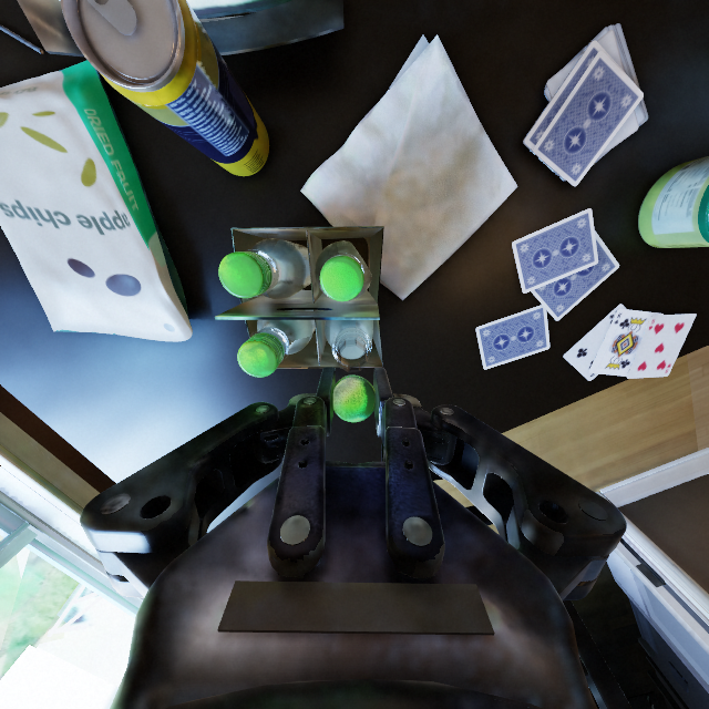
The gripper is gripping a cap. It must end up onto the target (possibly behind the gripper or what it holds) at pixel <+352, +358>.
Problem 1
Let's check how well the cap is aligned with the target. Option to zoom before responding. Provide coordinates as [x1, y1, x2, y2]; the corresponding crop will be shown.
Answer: [290, 310, 410, 430]
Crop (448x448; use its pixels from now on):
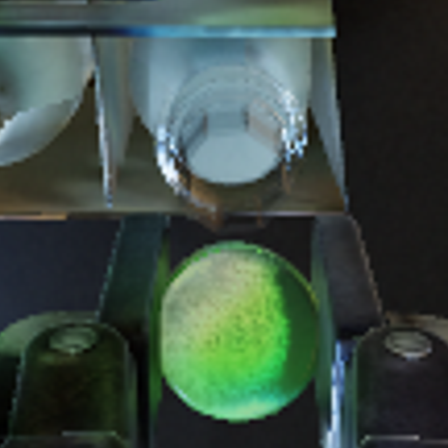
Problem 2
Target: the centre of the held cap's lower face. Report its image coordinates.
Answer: (234, 321)
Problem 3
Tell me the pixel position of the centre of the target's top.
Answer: (233, 181)
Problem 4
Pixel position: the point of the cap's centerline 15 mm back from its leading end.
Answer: (238, 332)
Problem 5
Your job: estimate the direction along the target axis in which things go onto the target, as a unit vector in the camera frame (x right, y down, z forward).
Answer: [-0.02, -0.35, 0.94]
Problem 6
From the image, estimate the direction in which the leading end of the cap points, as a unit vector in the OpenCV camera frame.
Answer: [-0.05, 0.05, 1.00]
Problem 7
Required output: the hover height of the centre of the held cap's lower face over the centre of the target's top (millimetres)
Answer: 15.0 mm
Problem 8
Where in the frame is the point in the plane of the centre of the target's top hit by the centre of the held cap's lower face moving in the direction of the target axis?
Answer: (233, 278)
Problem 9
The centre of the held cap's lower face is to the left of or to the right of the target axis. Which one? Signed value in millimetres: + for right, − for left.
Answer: -0.8
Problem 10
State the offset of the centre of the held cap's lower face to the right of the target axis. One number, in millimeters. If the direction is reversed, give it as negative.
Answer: -0.8
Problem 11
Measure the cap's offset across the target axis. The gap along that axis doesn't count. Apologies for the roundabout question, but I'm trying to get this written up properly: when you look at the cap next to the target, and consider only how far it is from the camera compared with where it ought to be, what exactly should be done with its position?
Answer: Move it closer to the camera
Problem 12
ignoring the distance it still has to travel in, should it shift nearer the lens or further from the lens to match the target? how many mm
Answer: nearer the lens, 18.6 mm
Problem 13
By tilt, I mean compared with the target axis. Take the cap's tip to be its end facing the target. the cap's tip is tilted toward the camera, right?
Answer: no
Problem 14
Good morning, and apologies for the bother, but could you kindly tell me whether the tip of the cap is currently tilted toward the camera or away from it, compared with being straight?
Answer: Away
